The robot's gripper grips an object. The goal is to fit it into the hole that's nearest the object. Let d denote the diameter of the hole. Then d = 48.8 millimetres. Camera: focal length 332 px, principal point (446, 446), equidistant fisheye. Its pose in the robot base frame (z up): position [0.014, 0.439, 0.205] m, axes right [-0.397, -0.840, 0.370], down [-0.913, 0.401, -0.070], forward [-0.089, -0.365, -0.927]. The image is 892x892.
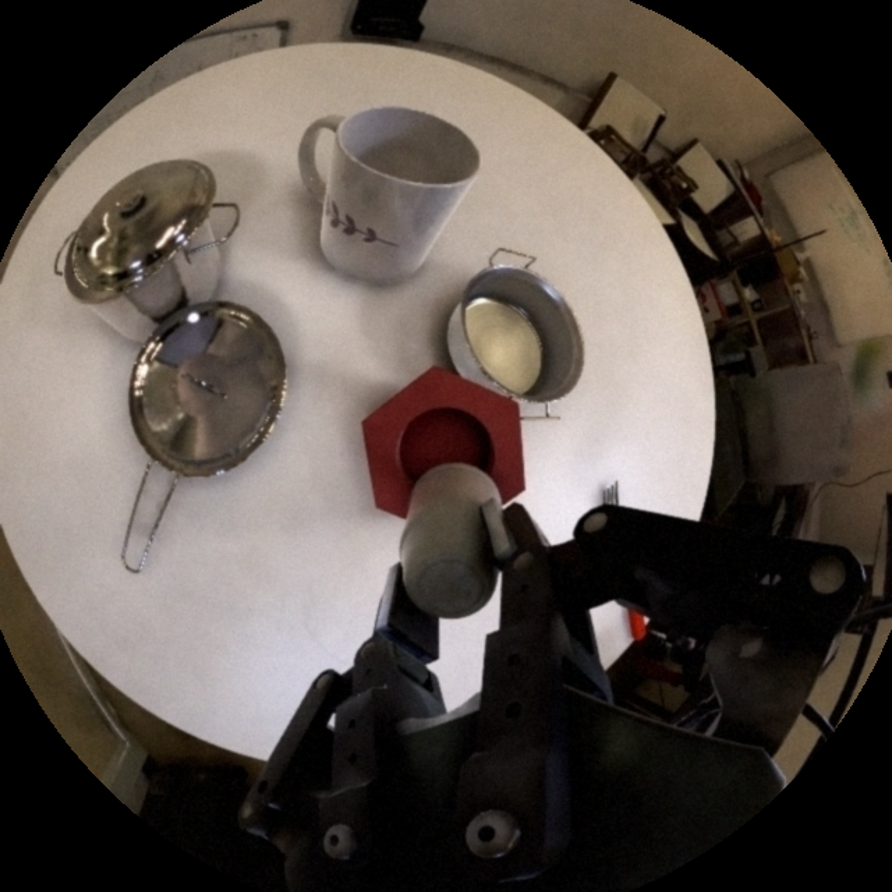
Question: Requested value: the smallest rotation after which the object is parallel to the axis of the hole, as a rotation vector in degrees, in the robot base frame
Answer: [3, -2, 1]
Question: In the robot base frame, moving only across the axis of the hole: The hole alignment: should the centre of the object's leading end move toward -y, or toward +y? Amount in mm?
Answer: -y, 3.7 mm
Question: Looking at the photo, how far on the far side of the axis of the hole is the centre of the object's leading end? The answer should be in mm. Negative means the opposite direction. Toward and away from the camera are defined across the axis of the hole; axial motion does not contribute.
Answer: 24.1
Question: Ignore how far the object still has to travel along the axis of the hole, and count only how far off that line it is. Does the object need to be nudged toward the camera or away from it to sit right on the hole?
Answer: Toward it
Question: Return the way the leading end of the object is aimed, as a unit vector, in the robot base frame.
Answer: [0.04, -0.47, -0.88]
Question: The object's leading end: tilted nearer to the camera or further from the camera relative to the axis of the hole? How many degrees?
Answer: Further, 1°
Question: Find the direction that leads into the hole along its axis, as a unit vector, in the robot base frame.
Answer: [0.08, -0.42, -0.90]
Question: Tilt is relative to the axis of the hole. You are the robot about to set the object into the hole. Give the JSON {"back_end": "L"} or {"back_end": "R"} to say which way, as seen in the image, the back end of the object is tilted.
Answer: {"back_end": "L"}
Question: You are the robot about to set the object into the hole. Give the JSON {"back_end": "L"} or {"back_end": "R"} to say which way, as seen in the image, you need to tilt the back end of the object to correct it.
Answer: {"back_end": "R"}
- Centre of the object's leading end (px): (455, 506)
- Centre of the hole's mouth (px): (445, 457)
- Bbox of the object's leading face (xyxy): [410, 462, 500, 547]
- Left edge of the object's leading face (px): (410, 509)
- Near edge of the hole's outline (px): (440, 407)
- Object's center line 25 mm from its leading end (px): (454, 526)
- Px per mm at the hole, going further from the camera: 2.0
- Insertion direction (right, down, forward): [-0.01, -0.18, 0.98]
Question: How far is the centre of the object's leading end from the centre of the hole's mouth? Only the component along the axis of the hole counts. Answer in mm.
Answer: Can't tell exactly from nearly end-on: roughly 2 to 19 mm. A look from the side would settle it.
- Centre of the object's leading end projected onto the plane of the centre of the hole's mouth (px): (454, 502)
